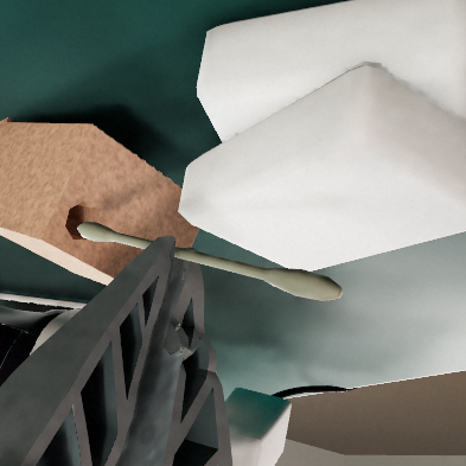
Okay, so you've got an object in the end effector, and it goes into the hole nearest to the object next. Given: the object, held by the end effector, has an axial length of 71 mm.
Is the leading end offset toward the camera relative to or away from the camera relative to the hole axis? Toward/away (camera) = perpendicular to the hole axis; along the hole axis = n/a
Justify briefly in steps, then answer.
Leading end at [80, 228], hole at [81, 221]
Gap along the axis ≈ 8.4 mm
Pushed straight in, it lands at [62, 223]
Its miss has a component of 18.5 px toward the camera
Scale that way ≈ 3.2 px/mm
Offset = 18.5 / 3.2 = 5.8 mm
Final answer: toward
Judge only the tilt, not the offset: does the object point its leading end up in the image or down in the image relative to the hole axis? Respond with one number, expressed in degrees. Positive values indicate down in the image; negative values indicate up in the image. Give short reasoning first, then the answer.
Leading end at [80, 228]
50 mm back along its center line: [235, 267]
If it were straight, that would be at [234, 268]
The difference has a component of 1.0 px up in the image
At about 5.53 px/mm, that's 1.0 / 5.53 = 0.2 mm
Its back end leans asin(0.2 / 50) = 0° that way
Final answer: 0
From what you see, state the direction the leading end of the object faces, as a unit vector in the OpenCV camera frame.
[-0.55, -0.18, 0.82]
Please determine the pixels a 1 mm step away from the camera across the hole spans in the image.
3.1
